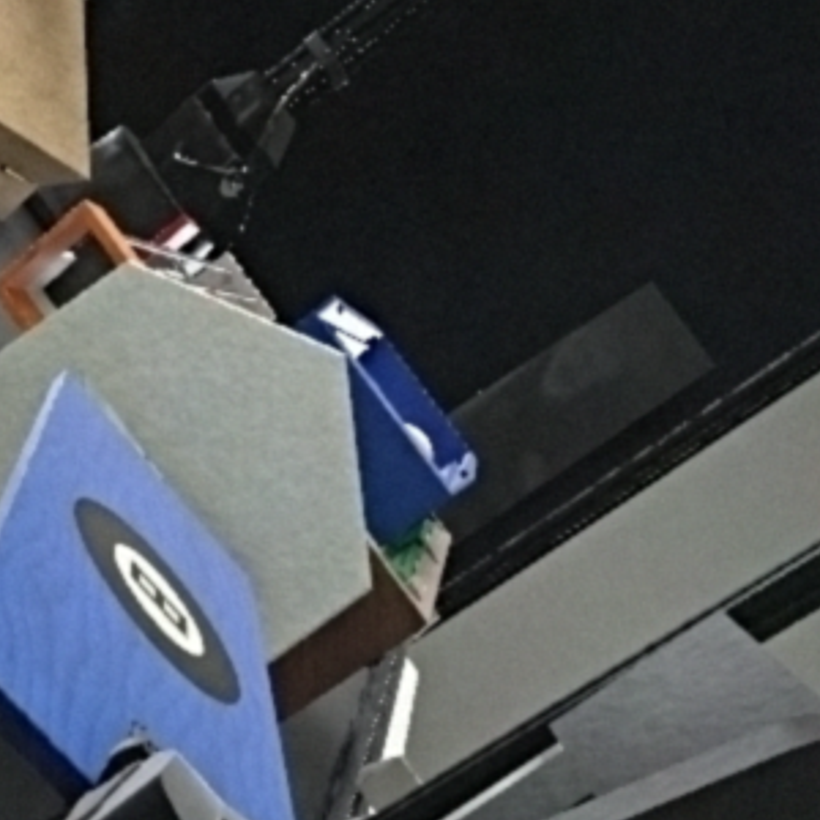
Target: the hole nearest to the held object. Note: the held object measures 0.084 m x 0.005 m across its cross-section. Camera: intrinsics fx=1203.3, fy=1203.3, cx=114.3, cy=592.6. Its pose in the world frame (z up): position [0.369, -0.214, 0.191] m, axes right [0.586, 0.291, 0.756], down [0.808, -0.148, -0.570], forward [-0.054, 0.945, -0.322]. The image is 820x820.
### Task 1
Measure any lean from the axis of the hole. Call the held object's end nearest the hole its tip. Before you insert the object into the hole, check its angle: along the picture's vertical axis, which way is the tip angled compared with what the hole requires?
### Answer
Up
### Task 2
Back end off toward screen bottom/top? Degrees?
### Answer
Toward screen bottom, 24°
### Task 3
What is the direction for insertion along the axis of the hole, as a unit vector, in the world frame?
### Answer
[0.00, 0.94, -0.35]
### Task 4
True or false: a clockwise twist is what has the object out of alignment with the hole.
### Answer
False
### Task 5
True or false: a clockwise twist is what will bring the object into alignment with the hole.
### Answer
True
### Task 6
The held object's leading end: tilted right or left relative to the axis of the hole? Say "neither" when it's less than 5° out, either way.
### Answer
neither
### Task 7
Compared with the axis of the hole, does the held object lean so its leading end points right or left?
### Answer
Right
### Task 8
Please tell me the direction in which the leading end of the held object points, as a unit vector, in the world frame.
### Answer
[-0.32, 0.95, -0.06]
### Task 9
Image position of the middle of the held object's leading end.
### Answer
[155, 483]
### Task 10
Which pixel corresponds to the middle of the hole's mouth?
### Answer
[153, 491]
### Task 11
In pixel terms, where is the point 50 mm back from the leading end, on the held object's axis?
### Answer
[153, 537]
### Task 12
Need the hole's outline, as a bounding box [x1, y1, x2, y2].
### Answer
[56, 367, 251, 617]
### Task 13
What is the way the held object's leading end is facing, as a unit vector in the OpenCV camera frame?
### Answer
[0.04, -0.36, 0.93]
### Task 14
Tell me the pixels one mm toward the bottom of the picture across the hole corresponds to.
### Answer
3.2
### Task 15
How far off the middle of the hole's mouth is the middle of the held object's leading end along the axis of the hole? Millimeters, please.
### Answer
Unclear when looking along the axis: about 12 to 50 mm. A look from the side would settle it.
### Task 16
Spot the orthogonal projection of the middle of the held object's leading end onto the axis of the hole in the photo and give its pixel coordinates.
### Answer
[154, 483]
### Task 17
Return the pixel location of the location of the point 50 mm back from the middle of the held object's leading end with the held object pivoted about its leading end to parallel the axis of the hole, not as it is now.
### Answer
[159, 454]
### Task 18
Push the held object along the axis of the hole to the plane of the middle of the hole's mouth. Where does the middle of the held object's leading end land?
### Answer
[154, 491]
